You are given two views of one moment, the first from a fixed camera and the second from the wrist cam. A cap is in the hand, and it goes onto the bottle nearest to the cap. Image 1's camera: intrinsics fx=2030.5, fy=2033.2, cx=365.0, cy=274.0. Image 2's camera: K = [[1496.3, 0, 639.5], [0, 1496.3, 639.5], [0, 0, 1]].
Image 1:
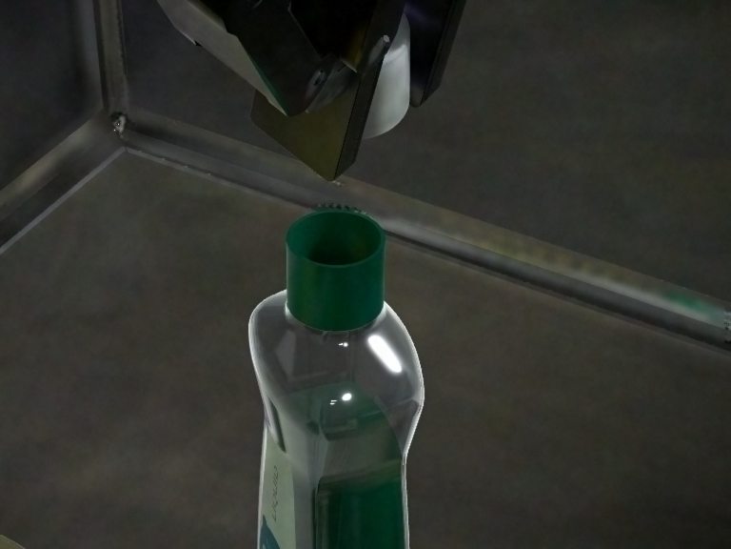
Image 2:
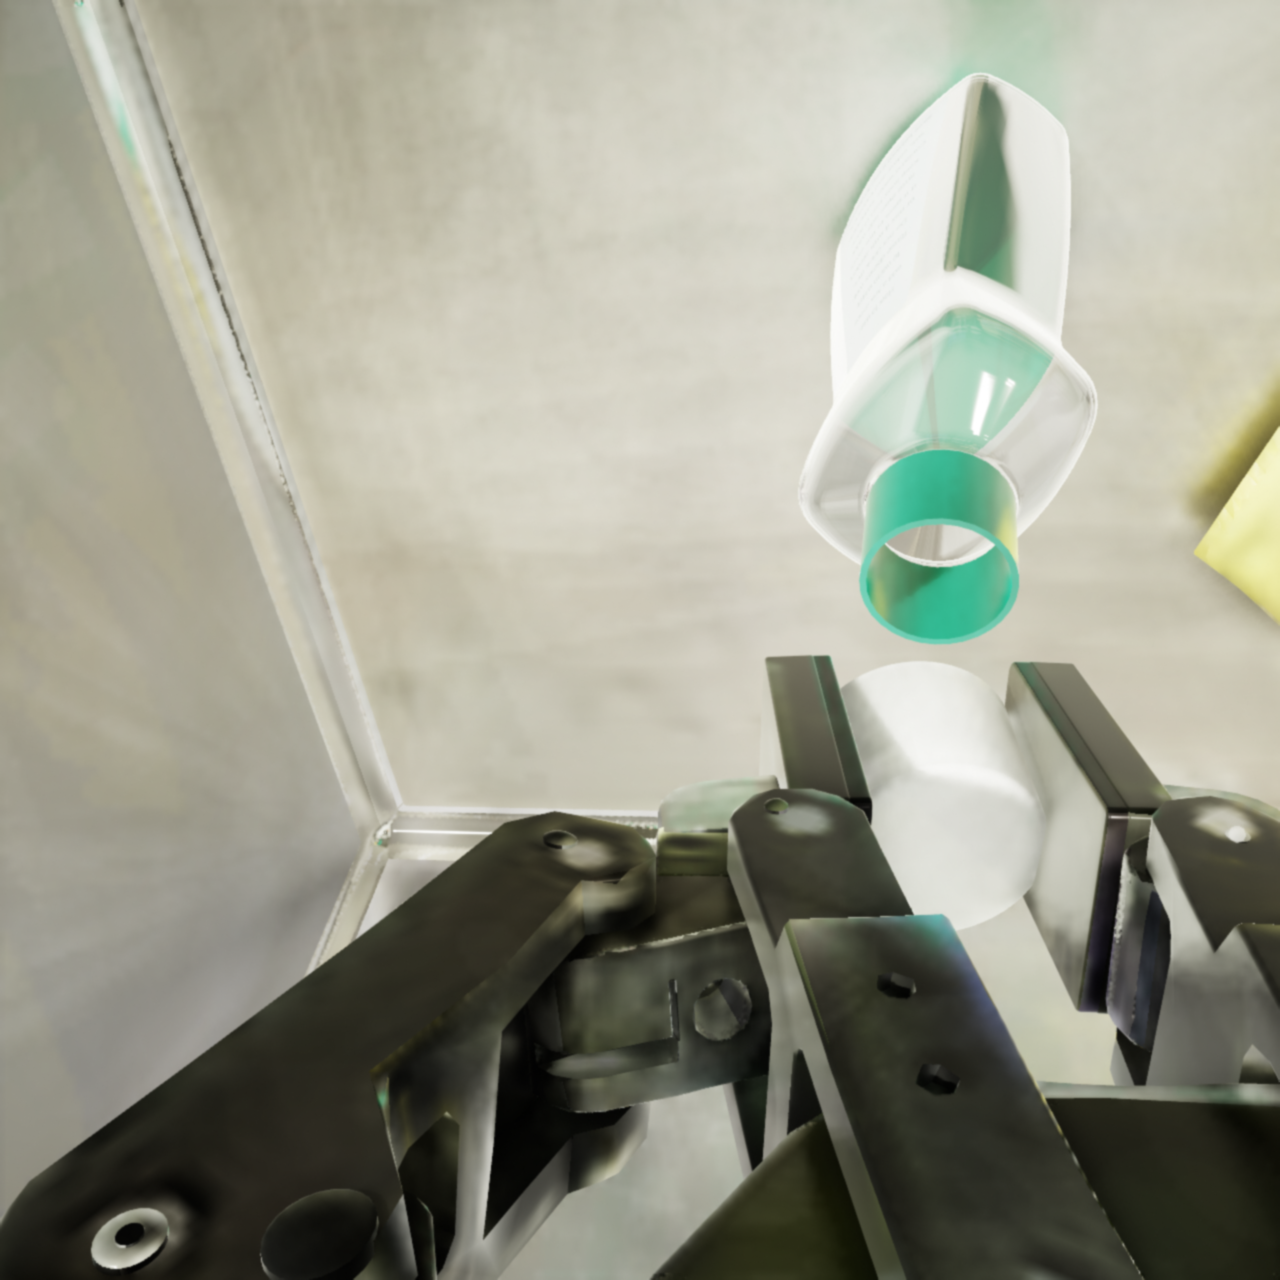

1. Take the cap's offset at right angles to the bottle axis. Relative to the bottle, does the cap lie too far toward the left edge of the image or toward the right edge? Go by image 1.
It lies too far toward the right edge.
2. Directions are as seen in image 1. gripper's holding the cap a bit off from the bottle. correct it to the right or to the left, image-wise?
to the left
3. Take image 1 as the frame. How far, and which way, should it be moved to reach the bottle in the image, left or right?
2.6 mm left
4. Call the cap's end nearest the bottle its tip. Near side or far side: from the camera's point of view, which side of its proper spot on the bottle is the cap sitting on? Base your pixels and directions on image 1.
Far side
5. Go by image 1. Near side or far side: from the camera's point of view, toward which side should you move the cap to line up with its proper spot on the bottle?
Near side
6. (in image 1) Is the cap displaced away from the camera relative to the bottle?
Yes
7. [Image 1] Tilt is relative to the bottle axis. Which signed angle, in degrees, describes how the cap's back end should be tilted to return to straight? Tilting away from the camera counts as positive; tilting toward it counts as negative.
+12°
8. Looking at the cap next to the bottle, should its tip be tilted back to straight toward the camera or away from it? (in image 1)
Its tip should be tilted back toward the camera.
